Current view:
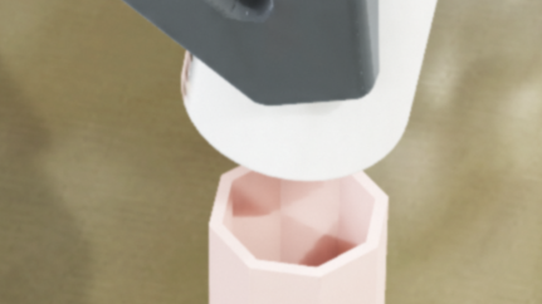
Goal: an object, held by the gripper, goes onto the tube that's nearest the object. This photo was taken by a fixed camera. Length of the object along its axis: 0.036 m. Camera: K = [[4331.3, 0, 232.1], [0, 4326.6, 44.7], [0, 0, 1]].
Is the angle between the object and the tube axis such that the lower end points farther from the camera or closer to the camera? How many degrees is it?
1 degree farther
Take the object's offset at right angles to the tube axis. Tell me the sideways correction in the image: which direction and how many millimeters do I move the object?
Right, 0.7 mm
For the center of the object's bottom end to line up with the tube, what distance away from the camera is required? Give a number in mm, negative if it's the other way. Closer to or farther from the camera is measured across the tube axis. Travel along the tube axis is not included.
-5.7
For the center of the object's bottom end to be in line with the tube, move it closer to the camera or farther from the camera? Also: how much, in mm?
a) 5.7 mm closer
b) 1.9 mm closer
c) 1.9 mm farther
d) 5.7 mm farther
a
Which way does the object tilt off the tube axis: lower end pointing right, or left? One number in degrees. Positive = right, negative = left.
-8
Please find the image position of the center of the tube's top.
(299, 211)
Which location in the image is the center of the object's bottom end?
(294, 98)
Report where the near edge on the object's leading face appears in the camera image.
(292, 183)
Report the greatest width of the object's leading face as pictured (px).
231
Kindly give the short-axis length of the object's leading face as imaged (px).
165
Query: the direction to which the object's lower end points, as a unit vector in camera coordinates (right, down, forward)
[-0.13, 0.69, 0.71]
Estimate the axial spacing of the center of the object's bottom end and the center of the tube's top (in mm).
12.5
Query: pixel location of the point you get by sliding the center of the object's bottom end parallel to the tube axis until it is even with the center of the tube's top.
(293, 175)
